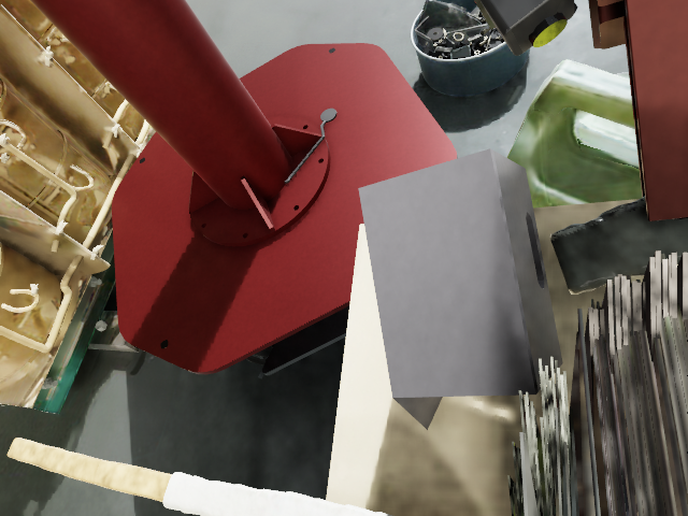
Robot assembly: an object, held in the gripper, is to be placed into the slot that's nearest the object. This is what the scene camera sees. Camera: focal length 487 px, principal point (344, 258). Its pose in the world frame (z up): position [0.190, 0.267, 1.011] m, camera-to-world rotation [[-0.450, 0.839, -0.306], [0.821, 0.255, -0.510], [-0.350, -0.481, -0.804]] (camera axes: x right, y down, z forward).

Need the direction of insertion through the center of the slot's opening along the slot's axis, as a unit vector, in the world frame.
[0.35, -0.91, -0.23]
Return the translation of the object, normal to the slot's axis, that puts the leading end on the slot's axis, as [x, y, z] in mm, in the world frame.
[3.8, -2.7, 16.2]
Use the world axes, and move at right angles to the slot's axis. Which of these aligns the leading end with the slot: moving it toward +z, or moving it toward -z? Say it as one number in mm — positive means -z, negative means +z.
-16.2
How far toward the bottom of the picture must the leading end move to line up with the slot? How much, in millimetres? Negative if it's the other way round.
-5.9
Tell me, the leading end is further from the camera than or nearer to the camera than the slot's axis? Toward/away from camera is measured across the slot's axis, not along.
Further
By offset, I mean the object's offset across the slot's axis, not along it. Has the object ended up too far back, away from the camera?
Yes
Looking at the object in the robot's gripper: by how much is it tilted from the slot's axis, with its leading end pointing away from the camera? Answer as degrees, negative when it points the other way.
-4
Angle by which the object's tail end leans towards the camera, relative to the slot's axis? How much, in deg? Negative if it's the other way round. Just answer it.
-4
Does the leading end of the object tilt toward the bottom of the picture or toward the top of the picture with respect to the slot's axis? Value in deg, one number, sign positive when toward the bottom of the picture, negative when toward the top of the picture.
9
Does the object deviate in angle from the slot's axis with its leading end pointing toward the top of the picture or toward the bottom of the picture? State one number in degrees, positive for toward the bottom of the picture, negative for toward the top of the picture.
9
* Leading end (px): (559, 264)
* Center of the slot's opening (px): (535, 250)
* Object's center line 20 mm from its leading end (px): (624, 243)
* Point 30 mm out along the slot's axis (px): (647, 230)
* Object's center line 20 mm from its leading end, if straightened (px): (627, 254)
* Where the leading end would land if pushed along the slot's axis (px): (548, 266)
